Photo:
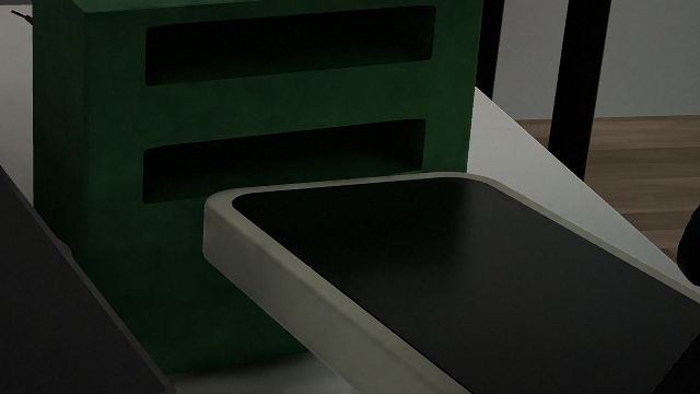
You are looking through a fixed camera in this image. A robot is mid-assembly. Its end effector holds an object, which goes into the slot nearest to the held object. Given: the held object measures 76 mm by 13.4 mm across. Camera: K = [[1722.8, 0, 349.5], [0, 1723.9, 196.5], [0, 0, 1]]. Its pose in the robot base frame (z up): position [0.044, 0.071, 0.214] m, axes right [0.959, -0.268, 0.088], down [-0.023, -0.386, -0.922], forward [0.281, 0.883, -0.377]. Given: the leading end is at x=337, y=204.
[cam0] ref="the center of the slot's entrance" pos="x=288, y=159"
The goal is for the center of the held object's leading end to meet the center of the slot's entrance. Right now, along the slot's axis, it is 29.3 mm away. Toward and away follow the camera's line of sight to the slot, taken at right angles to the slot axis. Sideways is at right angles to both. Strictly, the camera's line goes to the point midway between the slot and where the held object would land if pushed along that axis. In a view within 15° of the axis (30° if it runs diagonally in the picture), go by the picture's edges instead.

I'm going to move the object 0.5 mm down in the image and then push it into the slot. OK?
Not yet. That move goes the wrong way. Swing the object's tail end 3.6 degrees down in the image and 3.3 degrees away from the camera, pivoting on its leading end. Roll it 2.3 degrees counterclockwise, as seen from its tail end. Move the object 0.5 mm up in the image. Then guide it straight in.
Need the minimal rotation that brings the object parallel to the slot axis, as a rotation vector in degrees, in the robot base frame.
[5, 1, 0]
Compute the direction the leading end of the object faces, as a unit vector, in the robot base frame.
[-0.18, 0.98, -0.09]
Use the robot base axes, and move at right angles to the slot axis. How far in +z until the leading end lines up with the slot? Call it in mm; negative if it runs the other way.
0.3
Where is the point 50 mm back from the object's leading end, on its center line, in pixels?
x=439, y=275
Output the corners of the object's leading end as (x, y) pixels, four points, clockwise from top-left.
x=214, y=188, x=455, y=169, x=450, y=219, x=212, y=242
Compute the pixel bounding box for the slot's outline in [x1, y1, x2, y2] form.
[142, 117, 426, 204]
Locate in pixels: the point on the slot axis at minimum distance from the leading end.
x=339, y=203
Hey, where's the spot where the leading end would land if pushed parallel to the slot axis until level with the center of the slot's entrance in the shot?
x=287, y=160
